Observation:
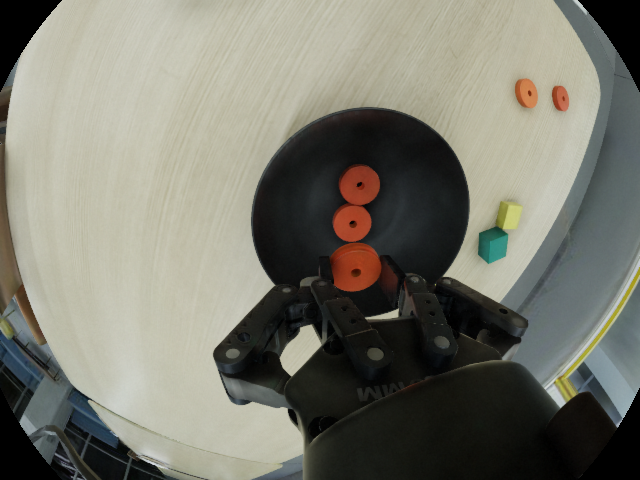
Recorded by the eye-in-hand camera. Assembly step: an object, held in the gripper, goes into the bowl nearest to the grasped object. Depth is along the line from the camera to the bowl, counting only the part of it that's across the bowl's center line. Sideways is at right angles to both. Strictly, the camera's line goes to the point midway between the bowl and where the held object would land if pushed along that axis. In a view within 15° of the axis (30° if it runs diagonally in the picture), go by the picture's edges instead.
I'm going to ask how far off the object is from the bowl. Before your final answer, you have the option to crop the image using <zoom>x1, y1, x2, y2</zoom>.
<zoom>160, 60, 550, 450</zoom>
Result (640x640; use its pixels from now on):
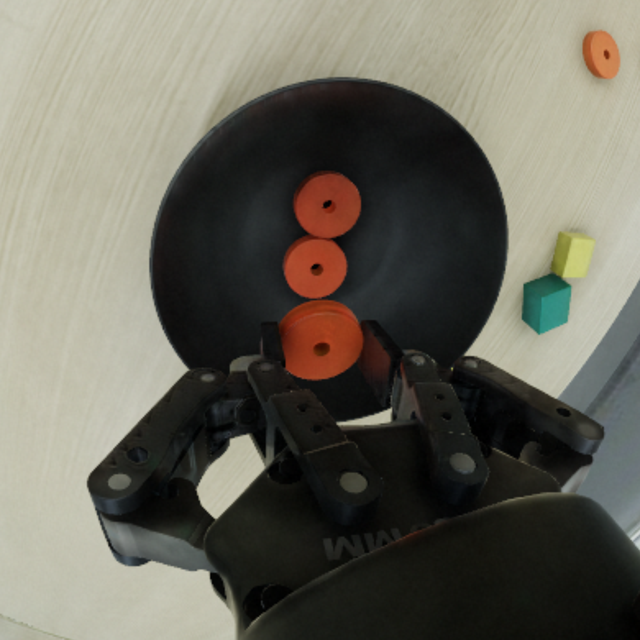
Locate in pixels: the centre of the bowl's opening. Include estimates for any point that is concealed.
(347, 281)
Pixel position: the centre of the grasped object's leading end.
(317, 334)
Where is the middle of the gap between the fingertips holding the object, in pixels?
(317, 340)
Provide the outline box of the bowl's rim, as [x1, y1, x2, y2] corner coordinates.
[153, 81, 505, 422]
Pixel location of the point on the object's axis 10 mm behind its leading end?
(321, 348)
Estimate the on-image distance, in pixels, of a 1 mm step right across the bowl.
2.3
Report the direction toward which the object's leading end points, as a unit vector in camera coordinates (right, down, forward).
[-0.06, -0.52, 0.85]
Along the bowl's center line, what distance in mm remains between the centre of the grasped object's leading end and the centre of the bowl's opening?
8 mm
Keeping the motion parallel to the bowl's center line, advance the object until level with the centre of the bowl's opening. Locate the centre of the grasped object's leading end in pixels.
(314, 325)
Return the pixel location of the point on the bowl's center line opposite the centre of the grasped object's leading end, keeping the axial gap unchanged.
(352, 288)
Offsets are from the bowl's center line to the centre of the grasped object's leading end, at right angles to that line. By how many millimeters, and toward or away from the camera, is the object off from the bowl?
13 mm away from the camera.
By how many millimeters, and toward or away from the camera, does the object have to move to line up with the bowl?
13 mm toward the camera.
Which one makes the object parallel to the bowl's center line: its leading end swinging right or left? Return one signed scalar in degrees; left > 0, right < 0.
+3
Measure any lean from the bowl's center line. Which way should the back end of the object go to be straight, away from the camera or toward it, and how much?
Toward the camera, 5 degrees.
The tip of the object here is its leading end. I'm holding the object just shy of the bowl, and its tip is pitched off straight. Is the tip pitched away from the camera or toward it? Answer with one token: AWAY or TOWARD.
TOWARD
